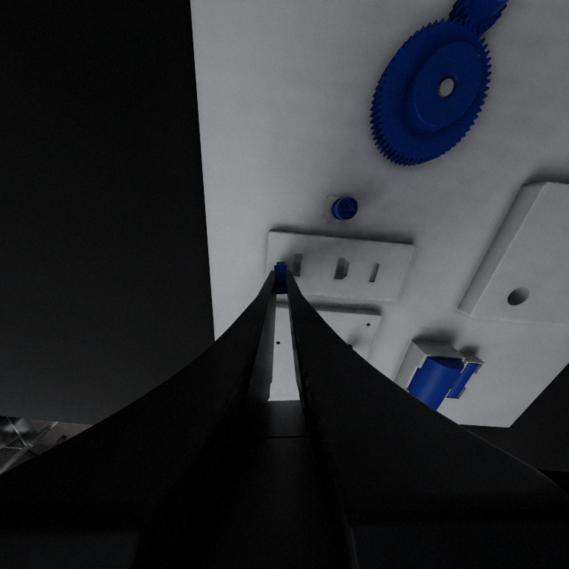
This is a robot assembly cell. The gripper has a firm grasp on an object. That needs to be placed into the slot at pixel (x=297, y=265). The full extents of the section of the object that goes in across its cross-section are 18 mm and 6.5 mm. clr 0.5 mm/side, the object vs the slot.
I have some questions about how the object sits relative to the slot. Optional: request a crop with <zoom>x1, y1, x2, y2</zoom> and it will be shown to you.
<zoom>230, 210, 330, 310</zoom>
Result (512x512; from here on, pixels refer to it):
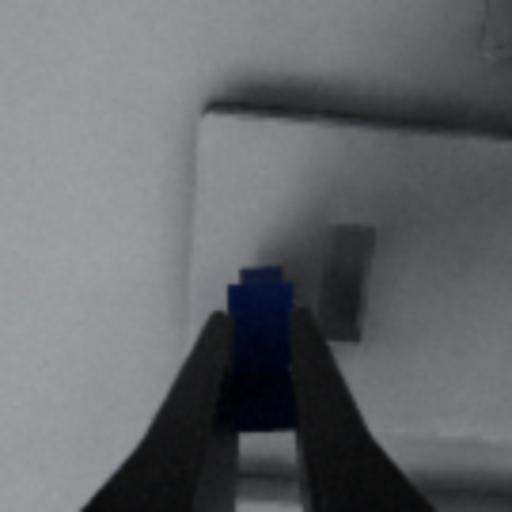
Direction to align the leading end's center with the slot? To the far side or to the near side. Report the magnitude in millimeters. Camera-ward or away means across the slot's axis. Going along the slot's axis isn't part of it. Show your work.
Leading end at (264, 319), slot at (346, 284)
Gap along the axis ≈ 2.5 mm
Pushed straight in, it lands at (265, 315)
Its miss has a component of 25.2 px to the far side
Scale that way ≈ 5.98 px/mm
Offset = 25.2 / 5.98 = 4.2 mm
So: 4.2 mm to the near side
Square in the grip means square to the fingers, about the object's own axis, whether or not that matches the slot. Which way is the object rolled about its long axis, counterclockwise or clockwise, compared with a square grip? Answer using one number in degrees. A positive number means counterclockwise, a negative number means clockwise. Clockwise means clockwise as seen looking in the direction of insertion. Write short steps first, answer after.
Across its leading end, its midline runs from (244, 320) to (285, 318)
Square in the fingers, that would run from (244, 320) to (285, 319)
So it's rolled about 0°
So: 0
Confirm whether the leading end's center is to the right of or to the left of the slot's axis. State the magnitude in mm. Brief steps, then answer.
Leading end at (264, 319), slot at (346, 284)
Gap along the axis ≈ 2.5 mm
Pushed straight in, it lands at (265, 315)
Its miss has a component of 82.9 px left
Scale that way ≈ 6.23 px/mm
Offset = 82.9 / 6.23 = 13.3 mm
So: 13.3 mm left
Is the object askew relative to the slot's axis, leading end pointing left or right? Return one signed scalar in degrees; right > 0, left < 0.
-1
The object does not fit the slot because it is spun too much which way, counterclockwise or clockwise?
counterclockwise
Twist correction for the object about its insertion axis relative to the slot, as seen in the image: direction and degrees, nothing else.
clockwise 8°
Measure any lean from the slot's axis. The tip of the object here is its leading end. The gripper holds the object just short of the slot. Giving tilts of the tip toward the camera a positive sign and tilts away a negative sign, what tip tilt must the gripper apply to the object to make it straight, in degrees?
-7°
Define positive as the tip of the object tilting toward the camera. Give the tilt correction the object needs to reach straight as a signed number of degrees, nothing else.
-7
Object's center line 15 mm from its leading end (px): (264, 363)
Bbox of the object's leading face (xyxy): [240, 265, 287, 370]
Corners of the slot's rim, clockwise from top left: (329, 221), (377, 225), (362, 343), (316, 339)
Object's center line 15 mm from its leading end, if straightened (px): (262, 352)
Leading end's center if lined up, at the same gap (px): (347, 288)
